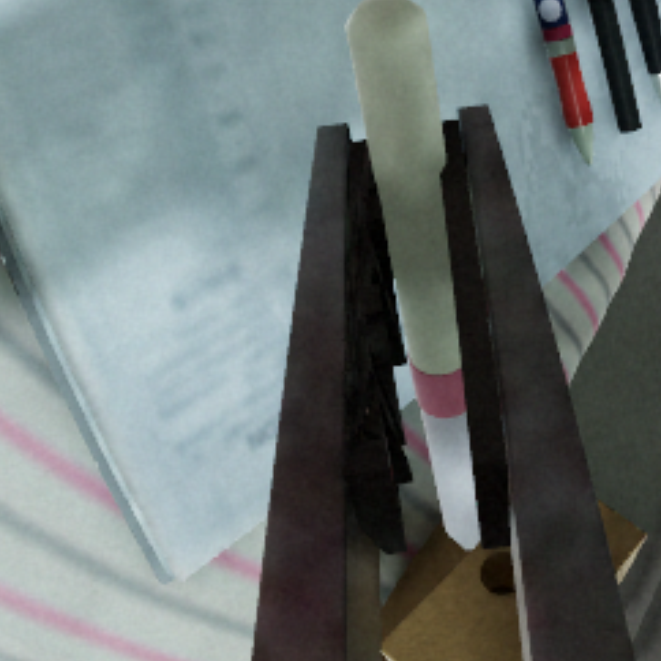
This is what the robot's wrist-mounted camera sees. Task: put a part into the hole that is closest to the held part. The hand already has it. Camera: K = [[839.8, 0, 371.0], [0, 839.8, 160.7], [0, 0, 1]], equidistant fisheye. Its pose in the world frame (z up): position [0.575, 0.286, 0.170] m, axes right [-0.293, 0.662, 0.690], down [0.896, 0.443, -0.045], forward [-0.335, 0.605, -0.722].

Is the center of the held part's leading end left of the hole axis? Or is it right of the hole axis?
left
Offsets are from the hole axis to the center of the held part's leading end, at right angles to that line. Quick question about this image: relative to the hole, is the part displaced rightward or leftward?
It's displaced leftward.
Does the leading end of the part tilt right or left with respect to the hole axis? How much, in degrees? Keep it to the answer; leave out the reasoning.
1 deg right
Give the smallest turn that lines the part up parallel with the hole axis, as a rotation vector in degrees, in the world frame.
[-3, 4, 5]
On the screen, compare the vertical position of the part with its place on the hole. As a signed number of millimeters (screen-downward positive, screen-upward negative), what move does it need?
+2 mm
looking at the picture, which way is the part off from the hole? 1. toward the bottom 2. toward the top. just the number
2
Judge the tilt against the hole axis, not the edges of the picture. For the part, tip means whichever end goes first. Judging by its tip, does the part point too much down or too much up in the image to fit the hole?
down
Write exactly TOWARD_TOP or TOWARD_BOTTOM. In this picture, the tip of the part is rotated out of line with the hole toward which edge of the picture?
TOWARD_BOTTOM
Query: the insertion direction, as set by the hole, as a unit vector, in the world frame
[0.32, 0.83, -0.46]
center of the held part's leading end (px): [469, 543]
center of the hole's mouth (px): [504, 573]
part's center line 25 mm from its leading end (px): [462, 495]
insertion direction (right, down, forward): [0.13, 0.67, 0.73]
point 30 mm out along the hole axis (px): [504, 539]
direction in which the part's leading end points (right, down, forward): [0.15, 0.75, 0.65]
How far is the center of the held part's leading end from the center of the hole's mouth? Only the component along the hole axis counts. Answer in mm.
Unclear when looking along the axis: about 18 to 40 mm. A side view would help.
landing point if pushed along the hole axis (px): [472, 566]
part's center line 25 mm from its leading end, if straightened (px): [465, 508]
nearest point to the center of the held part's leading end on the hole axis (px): [504, 551]
